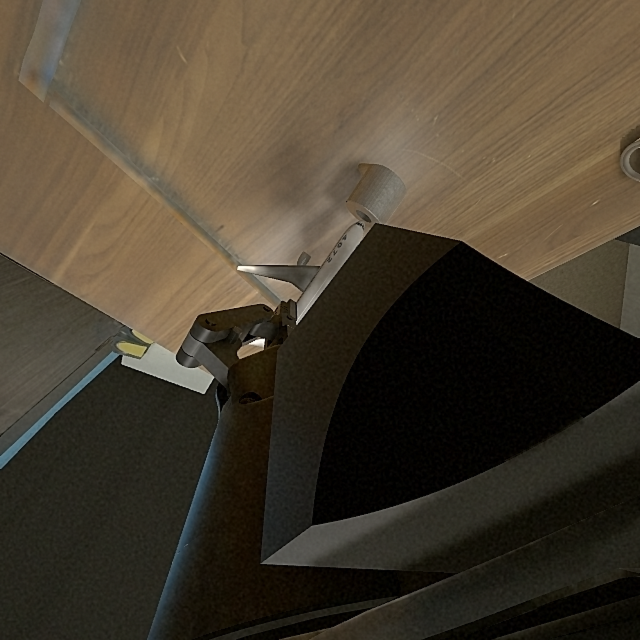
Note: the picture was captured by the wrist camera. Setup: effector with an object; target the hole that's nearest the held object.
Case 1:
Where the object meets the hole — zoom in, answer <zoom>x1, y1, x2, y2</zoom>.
<zoom>320, 180, 420, 280</zoom>
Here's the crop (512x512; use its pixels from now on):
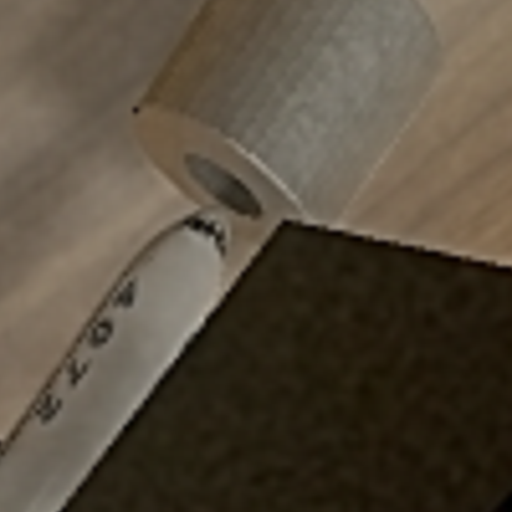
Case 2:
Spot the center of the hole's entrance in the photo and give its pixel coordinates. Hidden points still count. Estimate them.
(223, 187)
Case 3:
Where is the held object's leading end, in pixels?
(222, 209)
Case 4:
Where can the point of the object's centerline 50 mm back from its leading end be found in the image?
(46, 463)
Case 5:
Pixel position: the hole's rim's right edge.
(262, 217)
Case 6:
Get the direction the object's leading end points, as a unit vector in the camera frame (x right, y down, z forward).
[0.57, -0.80, -0.16]
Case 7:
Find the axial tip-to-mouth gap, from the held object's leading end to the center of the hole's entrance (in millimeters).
3 mm
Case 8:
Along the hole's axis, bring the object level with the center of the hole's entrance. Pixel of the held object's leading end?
(232, 194)
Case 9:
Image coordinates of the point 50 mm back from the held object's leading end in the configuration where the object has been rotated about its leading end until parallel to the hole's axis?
(46, 463)
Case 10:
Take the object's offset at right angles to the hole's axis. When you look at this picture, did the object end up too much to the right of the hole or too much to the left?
right
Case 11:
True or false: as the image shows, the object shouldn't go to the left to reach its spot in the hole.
False
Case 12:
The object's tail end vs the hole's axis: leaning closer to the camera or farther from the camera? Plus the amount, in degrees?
closer, 2.5°
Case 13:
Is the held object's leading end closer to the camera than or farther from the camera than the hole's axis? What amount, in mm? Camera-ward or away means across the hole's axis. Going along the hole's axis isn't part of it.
Unclear from this view: probably between 4 mm closer and 8 mm farther. I'd look again from closer, or from another side.
